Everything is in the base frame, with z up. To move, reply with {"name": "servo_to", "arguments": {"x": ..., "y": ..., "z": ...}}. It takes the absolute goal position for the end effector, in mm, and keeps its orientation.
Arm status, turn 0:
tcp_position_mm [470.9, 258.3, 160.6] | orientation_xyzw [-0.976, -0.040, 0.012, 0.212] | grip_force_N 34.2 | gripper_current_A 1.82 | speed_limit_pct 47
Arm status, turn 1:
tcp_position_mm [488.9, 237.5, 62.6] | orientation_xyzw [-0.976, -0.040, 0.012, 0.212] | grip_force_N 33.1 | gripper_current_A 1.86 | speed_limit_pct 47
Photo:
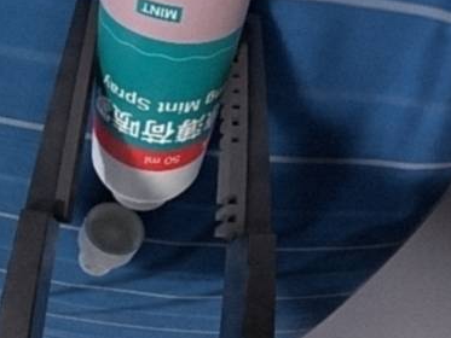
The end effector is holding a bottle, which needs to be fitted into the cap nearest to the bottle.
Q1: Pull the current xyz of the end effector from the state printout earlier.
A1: [488.9, 237.5, 62.6]

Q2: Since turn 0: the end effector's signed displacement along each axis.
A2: [18.0, -20.8, -98.0]
